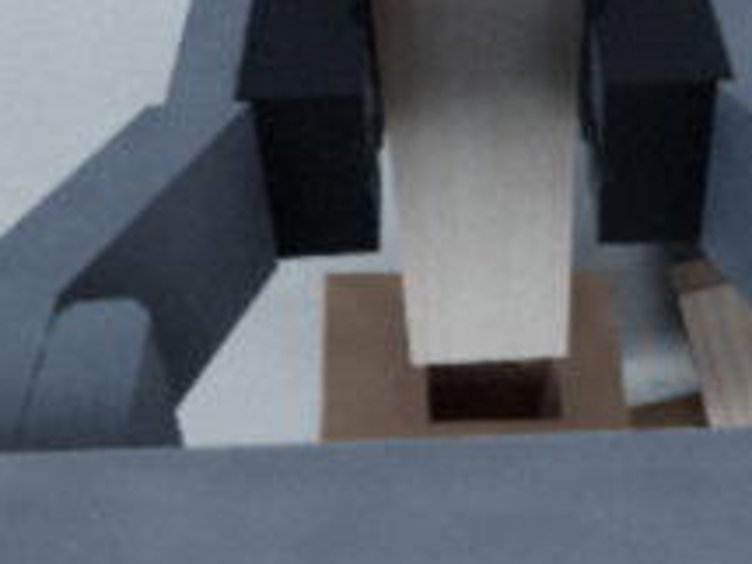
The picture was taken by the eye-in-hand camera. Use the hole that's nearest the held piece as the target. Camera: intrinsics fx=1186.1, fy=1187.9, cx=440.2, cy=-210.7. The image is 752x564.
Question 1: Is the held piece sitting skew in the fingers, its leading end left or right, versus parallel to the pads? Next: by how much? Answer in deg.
0°

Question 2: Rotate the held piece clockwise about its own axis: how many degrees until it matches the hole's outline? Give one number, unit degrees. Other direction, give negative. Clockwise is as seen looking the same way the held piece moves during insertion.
0

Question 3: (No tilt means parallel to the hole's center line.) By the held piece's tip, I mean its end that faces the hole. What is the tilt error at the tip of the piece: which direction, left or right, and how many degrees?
Right, 9°

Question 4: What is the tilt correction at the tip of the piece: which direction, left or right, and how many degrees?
Left, 9°

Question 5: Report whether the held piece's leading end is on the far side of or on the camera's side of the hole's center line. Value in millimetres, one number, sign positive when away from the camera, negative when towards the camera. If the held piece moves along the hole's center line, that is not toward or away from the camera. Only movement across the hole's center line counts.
-6.8

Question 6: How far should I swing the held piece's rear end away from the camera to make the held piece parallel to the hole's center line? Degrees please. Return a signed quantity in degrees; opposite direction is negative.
-6

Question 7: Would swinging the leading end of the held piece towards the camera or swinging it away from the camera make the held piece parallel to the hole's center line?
away

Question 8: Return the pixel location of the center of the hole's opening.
(494, 388)

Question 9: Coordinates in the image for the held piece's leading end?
(487, 330)

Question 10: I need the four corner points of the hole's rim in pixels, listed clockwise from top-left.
(426, 358), (556, 356), (563, 419), (428, 422)

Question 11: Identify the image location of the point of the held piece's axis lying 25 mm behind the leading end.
(484, 201)

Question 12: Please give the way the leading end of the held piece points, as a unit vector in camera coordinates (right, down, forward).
[0.04, 0.80, 0.60]

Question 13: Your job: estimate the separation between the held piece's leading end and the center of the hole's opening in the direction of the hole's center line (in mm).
37.2

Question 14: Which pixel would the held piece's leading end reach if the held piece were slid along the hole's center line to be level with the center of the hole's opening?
(461, 432)
